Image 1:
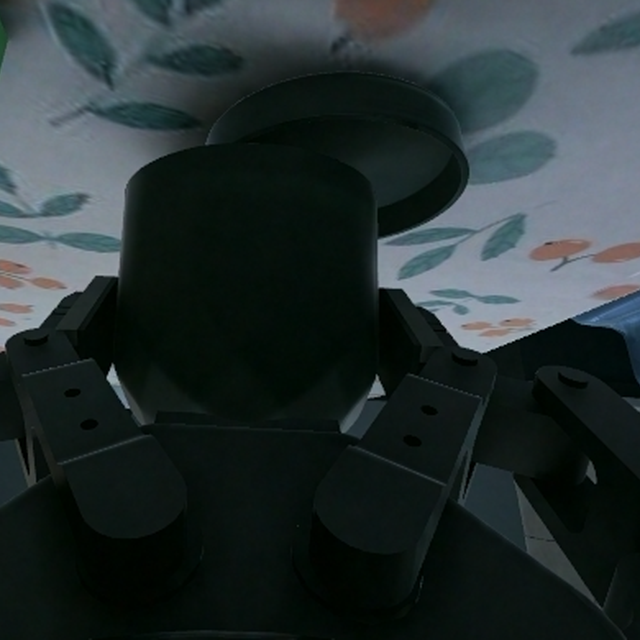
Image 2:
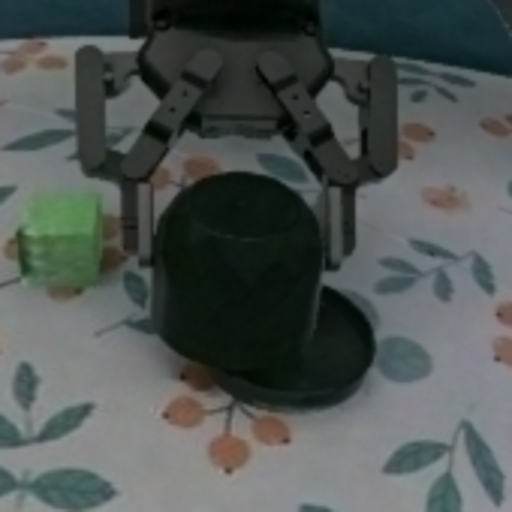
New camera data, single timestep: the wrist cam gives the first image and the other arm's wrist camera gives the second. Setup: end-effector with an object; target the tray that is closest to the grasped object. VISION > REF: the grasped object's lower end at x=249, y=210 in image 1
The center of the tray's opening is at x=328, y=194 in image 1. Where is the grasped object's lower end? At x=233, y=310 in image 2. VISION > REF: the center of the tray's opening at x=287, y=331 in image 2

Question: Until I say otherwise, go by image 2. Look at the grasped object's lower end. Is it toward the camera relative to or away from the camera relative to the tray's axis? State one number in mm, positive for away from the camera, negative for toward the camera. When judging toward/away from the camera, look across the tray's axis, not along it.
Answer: 0.2
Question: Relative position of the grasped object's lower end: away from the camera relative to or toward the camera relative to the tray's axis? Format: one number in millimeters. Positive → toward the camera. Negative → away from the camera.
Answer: -0.2
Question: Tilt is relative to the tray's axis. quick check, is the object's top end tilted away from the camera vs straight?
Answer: no
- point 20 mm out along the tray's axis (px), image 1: x=330, y=251
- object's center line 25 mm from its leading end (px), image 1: x=246, y=287
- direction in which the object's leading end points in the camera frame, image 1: [0.05, -0.93, 0.36]
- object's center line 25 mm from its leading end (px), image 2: x=237, y=273
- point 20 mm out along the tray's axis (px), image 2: x=292, y=302
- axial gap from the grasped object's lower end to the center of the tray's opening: 9.0 mm
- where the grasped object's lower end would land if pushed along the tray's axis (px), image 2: x=231, y=323
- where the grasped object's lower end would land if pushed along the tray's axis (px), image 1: x=250, y=185
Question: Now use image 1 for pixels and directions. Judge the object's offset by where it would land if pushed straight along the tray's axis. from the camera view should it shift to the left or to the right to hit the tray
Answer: to the right
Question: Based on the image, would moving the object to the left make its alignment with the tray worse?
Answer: Yes
